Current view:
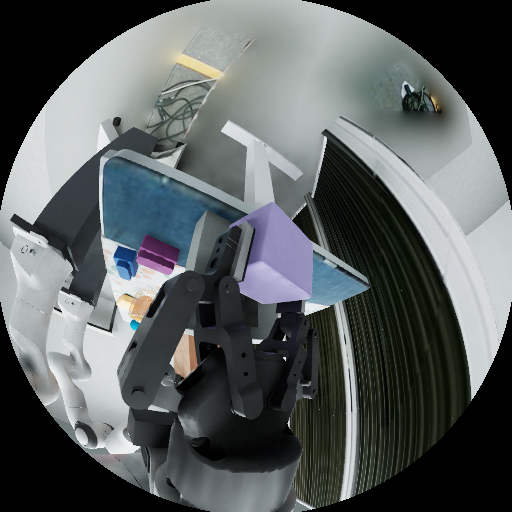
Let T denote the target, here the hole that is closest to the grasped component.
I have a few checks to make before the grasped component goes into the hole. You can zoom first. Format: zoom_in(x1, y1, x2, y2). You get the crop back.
zoom_in(110, 170, 320, 380)
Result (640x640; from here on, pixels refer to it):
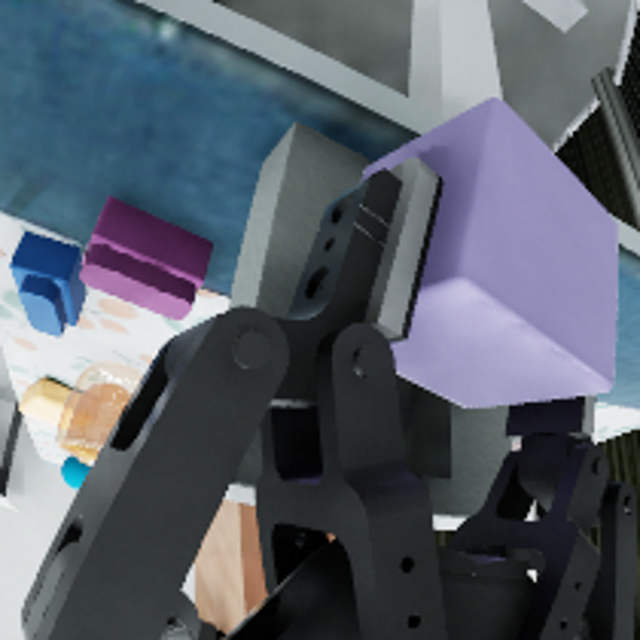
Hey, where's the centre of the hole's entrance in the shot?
[382, 393]
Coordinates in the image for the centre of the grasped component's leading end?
[414, 294]
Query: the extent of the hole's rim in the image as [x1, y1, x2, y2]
[295, 296, 452, 480]
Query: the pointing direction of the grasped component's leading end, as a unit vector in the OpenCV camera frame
[-0.72, 0.25, 0.65]
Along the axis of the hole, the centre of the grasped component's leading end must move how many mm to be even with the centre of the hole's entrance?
37.6 mm
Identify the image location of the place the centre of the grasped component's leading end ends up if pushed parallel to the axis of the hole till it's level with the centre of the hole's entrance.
[340, 342]
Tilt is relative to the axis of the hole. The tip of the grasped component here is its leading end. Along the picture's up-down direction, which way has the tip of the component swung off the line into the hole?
Upward
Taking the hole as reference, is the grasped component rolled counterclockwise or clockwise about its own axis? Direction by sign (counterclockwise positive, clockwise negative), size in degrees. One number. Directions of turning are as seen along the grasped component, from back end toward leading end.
-6
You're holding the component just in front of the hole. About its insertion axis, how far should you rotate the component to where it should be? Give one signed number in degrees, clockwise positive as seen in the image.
-6°
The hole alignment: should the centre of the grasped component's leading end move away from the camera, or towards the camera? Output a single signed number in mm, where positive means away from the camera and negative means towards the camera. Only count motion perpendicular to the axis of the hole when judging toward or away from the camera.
5.0
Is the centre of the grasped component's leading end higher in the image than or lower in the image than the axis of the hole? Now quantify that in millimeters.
higher, 20.4 mm
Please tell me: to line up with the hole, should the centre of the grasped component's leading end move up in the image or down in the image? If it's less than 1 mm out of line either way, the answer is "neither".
down
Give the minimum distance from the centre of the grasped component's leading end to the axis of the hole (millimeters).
21.0 mm
